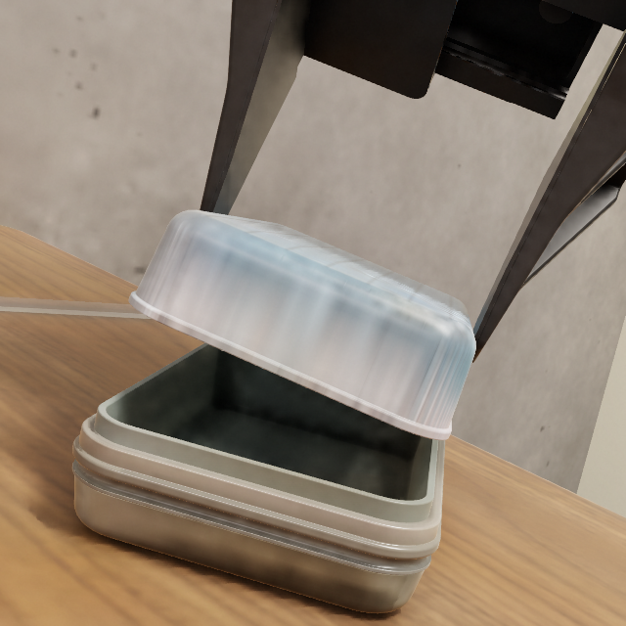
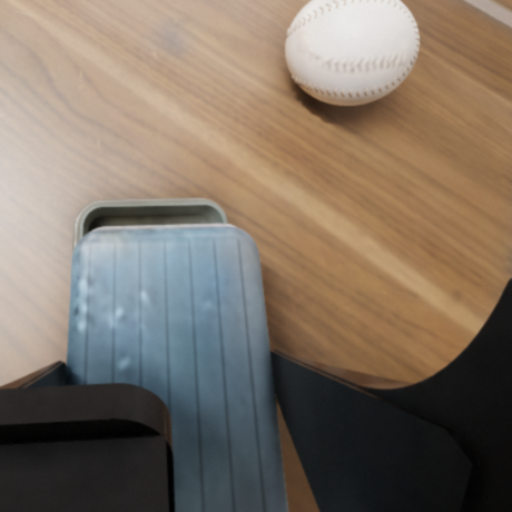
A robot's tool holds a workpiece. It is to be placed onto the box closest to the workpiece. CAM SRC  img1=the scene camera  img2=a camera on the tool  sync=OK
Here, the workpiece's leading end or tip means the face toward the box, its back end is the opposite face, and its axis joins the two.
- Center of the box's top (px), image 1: (301, 399)
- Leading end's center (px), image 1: (316, 345)
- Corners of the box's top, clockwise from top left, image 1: (79, 414), (221, 331), (443, 390), (434, 514)
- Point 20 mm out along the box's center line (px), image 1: (318, 326)
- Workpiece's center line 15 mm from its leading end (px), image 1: (337, 295)
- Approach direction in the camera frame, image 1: [-0.23, 0.96, 0.16]
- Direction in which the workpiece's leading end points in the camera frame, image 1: [-0.38, 0.92, 0.12]
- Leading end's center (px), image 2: (168, 382)
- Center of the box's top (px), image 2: (159, 334)
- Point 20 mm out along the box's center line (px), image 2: (167, 342)
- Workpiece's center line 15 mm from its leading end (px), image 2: (169, 397)
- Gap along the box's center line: 12 mm
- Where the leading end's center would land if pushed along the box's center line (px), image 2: (163, 374)
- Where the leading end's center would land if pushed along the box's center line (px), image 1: (306, 387)

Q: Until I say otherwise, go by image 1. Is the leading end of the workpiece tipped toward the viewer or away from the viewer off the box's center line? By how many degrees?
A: 2 deg toward

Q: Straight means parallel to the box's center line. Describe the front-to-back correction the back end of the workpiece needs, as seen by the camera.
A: Leaning toward the camera

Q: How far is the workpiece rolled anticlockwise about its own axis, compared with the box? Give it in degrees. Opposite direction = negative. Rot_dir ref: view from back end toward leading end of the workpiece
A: -1

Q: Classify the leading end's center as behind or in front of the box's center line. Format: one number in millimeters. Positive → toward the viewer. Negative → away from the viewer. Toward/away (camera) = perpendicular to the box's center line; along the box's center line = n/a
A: -15

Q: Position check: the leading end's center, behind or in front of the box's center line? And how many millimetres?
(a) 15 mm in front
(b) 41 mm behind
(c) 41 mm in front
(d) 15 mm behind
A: d

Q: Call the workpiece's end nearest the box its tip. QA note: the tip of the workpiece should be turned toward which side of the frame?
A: Right
